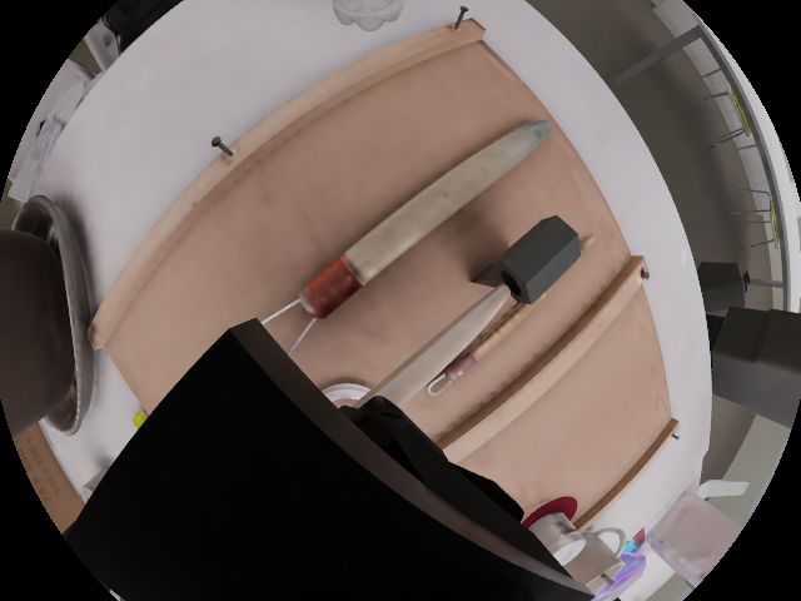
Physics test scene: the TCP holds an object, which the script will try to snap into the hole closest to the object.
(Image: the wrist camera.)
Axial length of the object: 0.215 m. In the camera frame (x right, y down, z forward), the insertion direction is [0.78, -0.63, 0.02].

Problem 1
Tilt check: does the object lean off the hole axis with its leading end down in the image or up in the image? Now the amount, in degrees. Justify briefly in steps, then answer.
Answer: Leading end at (507, 288)
50 mm back along its center line: (432, 358)
If it were straight, that would be at (428, 354)
The difference has a component of 5.7 px down in the image
At about 2.18 px/mm, that's 5.7 / 2.18 = 2.6 mm
Its rear end leans asin(2.6 / 50) = 3° that way, so its leading end points up in the image
Answer: 3° up
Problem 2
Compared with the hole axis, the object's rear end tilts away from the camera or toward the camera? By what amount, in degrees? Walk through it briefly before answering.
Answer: If it were straight, the object would be seen about 71° from end-on
It's seen about 63° from end-on
Its rear end leans 71 - 63 = 8° toward the camera, so its leading end points away from the camera
Answer: 8° toward
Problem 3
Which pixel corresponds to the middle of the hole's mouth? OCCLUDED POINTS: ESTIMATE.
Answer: (511, 283)
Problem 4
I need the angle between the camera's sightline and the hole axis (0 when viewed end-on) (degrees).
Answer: 69
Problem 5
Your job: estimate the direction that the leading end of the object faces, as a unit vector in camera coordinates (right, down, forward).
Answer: [0.75, -0.64, 0.16]
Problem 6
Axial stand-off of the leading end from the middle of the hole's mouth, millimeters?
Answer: 3.0 mm
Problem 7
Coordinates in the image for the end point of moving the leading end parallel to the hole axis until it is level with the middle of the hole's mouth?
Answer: (511, 284)
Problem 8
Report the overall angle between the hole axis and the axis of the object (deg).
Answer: 8
